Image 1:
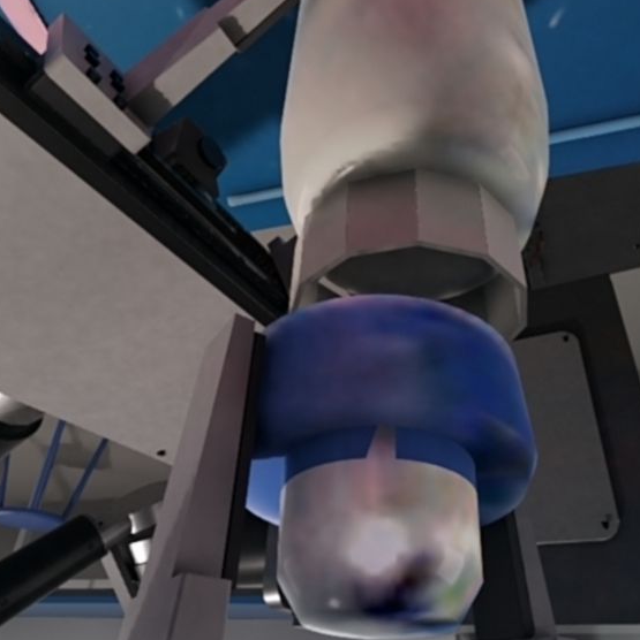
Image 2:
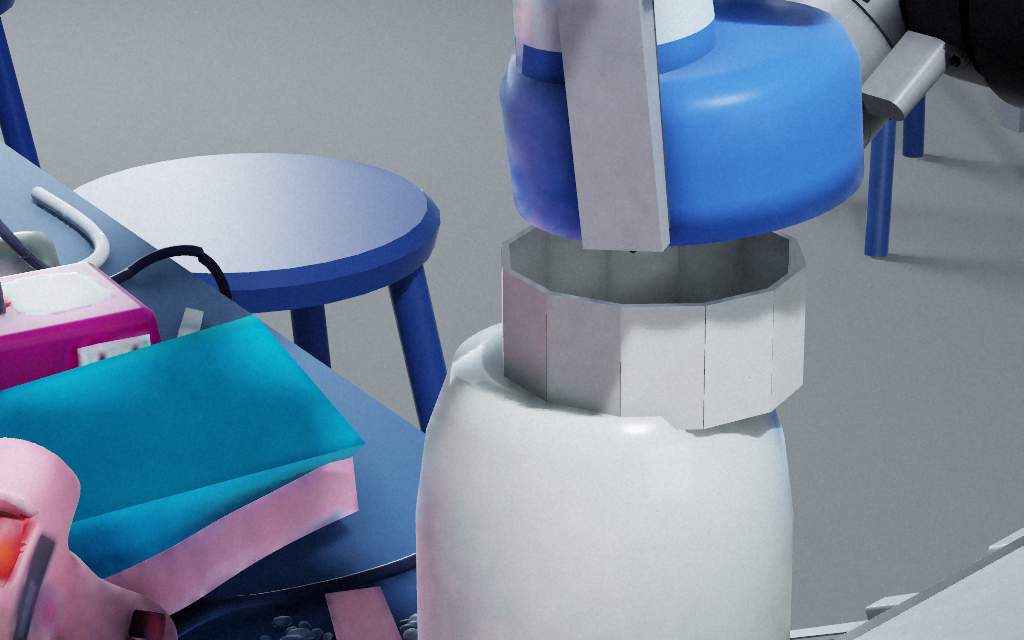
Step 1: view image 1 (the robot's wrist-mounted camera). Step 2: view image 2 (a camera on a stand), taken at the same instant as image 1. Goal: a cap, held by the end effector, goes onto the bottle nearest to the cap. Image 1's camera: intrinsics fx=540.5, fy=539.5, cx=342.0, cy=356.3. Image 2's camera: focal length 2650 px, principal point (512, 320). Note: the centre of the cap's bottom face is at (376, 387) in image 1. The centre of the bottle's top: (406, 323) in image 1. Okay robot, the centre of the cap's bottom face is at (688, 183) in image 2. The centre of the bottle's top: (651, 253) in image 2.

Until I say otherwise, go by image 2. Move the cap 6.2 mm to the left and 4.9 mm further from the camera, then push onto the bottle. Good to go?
Not yet. Swing the cap's tail end 5° to the right, pivoting on its leading end. Then make that move, and guide it straight on.
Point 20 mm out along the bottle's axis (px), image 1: (409, 401)
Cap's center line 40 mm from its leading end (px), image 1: (378, 575)
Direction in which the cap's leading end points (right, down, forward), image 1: [0.03, -0.80, 0.60]
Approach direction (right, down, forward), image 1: [0.03, -0.86, 0.52]
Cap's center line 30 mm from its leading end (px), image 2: (673, 14)
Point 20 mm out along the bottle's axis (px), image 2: (652, 144)
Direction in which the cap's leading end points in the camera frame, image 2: [0.11, 0.92, 0.37]
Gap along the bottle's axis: 14.6 mm
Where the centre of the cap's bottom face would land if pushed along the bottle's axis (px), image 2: (687, 263)
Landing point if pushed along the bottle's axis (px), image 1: (376, 333)
